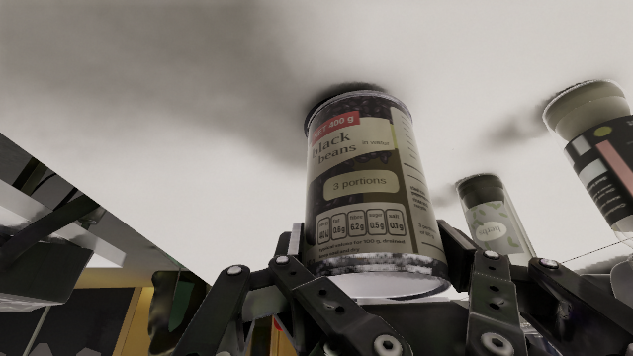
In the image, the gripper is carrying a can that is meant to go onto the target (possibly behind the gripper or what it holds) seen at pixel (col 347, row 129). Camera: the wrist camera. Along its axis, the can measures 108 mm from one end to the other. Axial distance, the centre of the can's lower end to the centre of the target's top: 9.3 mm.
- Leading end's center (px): [358, 132]
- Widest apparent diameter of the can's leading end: 106 px
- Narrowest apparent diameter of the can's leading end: 72 px
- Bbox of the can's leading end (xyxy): [307, 90, 412, 163]
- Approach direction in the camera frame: [-0.01, -0.84, 0.55]
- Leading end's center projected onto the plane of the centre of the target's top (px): [357, 122]
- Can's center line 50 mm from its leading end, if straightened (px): [365, 192]
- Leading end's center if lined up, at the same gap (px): [348, 138]
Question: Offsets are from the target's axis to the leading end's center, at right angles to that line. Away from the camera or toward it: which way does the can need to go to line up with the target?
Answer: away
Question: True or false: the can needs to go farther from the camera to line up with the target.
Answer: True
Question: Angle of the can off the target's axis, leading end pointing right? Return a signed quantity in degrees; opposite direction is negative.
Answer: 1
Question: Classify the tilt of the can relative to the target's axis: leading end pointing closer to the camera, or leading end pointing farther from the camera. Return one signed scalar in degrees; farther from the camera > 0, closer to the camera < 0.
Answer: 1
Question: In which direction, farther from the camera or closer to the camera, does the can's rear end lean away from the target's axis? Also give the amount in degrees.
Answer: Closer, 1°
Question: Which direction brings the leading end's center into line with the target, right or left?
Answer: Left
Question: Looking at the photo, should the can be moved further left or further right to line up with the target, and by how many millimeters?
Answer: Further left, 7.5 mm
